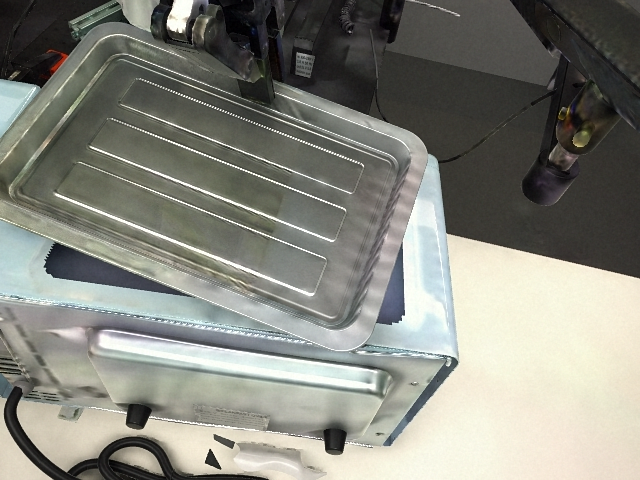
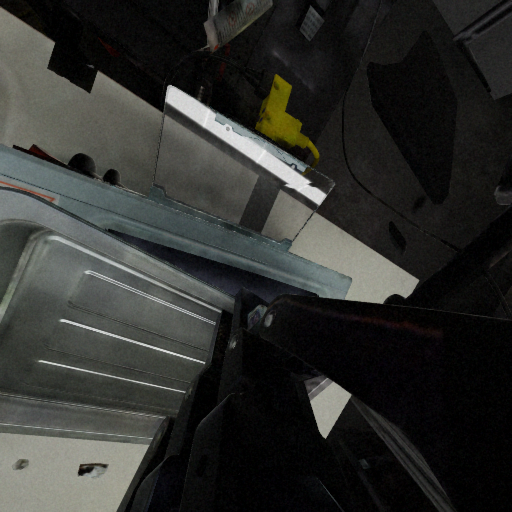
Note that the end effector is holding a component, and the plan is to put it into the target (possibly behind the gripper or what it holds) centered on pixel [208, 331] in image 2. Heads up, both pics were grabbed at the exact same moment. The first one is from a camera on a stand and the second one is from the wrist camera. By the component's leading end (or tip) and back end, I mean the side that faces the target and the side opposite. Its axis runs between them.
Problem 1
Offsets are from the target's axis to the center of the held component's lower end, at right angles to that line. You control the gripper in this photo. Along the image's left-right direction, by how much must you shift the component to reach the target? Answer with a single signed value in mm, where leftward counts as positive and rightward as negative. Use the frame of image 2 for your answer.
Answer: -17.5 mm
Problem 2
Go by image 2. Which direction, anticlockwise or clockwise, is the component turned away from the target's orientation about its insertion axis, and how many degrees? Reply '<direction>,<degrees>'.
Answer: clockwise,13.7
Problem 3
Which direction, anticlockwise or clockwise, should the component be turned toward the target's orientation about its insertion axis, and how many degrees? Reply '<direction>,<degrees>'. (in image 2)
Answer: anticlockwise,13.7
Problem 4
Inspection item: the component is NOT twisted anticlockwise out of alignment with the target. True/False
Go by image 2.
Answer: True
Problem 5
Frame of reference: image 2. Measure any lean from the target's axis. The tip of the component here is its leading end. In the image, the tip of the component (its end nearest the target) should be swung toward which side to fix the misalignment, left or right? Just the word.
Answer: left
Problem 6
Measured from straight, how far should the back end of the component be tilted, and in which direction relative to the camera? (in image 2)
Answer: 12.7°, toward the camera
